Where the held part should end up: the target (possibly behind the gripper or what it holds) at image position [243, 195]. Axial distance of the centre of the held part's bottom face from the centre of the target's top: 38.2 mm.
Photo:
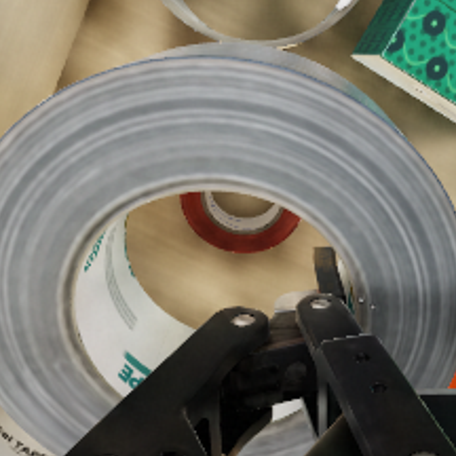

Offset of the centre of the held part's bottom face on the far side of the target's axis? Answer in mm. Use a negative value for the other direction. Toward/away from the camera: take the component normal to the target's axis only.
8.6

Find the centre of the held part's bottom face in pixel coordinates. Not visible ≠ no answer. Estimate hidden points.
(233, 247)

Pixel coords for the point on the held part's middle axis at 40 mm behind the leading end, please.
(219, 306)

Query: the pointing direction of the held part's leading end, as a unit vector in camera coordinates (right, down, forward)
[-0.01, -0.38, 0.93]

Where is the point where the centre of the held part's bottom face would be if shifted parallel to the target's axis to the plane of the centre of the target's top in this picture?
(239, 214)
